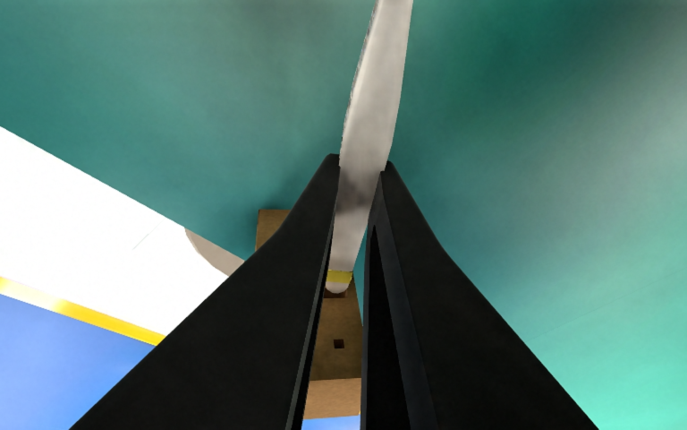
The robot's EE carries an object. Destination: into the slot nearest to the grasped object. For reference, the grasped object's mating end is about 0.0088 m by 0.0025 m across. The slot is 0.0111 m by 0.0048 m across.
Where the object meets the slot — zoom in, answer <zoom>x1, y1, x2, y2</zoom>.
<zoom>270, 210, 390, 330</zoom>
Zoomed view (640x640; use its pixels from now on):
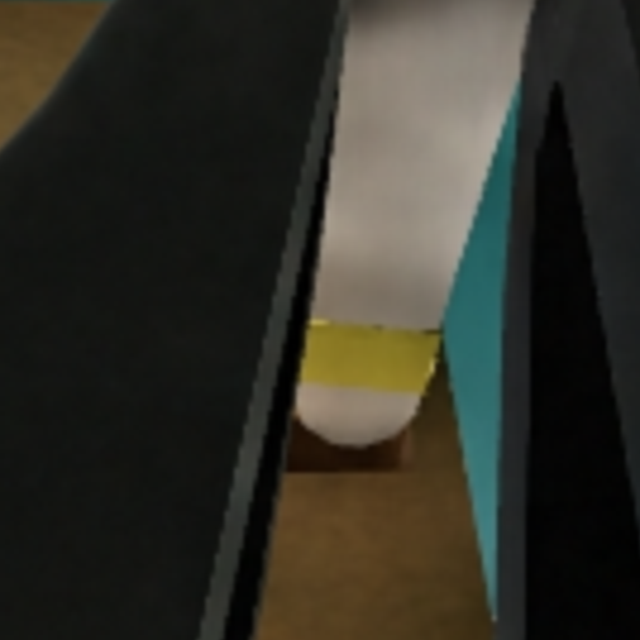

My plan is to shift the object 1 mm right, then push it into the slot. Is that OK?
Not yet. That move goes the wrong way. Tilt the object's back end 15° to the far side, pivoting on its leading end. Twist it 9° counterclockwise, as seen from its back end. Shift the object 1 mm left. Then guide it straight in.
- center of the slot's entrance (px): (335, 444)
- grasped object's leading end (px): (349, 431)
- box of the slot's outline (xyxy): [254, 415, 417, 473]
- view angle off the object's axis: 23°
